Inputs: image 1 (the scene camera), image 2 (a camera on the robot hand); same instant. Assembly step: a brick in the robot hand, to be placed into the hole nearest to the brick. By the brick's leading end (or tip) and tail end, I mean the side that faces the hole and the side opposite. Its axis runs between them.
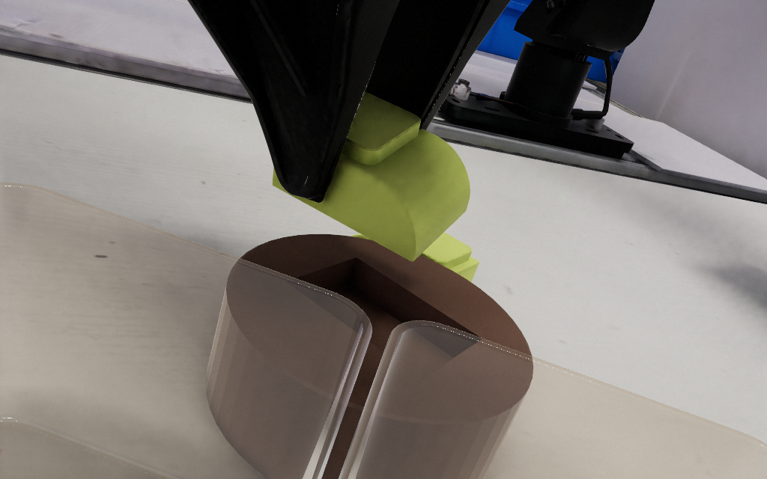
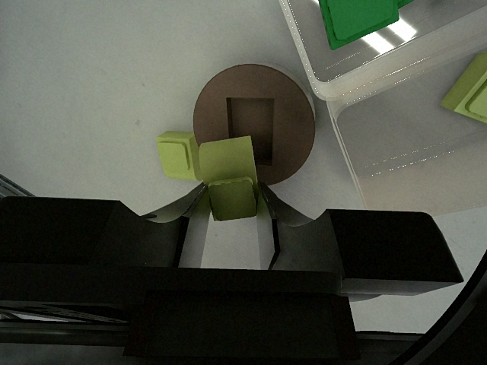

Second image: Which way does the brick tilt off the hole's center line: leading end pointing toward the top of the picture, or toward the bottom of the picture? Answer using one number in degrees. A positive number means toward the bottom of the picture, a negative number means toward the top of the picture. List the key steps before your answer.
Leading end at (232, 173)
20 mm back along its center line: (230, 187)
If it were straight, that would be at (222, 188)
The difference has a component of 1.6 px toward the top of the picture
At about 1.4 px/mm, that's 1.6 / 1.4 = 1.1 mm
Its tail end leans asin(1.1 / 20) = 3° that way, so its leading end points toward the bottom of the picture
So: 3

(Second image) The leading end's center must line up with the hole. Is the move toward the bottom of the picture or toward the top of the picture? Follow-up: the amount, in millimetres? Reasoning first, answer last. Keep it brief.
Leading end at (232, 173), hole at (250, 133)
Gap along the axis ≈ 24.8 mm
Pushed straight in, it lands at (241, 158)
Its miss has a component of 25.8 px toward the bottom of the picture
Scale that way ≈ 1.27 px/mm
Offset = 25.8 / 1.27 = 20.3 mm
So: up, 20.3 mm

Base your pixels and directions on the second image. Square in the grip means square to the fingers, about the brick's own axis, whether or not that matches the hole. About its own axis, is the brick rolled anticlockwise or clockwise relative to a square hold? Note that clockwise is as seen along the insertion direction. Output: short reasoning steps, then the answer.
Across its leading end, its midline runs from (209, 176) to (255, 169)
Square in the fingers, that would run from (209, 172) to (255, 174)
So it's rolled about 12° anticlockwise
So: anticlockwise

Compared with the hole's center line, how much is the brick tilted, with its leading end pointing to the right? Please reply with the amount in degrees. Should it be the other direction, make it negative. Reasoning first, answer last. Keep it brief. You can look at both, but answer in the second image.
Leading end at (232, 173)
20 mm back along its center line: (230, 187)
If it were straight, that would be at (222, 188)
The difference has a component of 7.8 px to the right
At about 1.59 px/mm, that's 7.8 / 1.59 = 4.9 mm
Its tail end leans asin(4.9 / 20) = 14° that way, so its leading end points to the left
So: -14

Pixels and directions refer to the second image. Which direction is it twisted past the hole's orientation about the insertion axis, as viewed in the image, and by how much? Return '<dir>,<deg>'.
counterclockwise,8
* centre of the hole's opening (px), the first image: (385, 310)
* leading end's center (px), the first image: (370, 198)
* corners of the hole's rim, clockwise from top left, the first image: (285, 281), (356, 257), (482, 338), (421, 378)
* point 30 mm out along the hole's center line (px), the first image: (417, 217)
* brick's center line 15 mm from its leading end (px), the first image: (379, 154)
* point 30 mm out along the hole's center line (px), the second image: (238, 148)
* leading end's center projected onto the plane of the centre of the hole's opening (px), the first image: (347, 270)
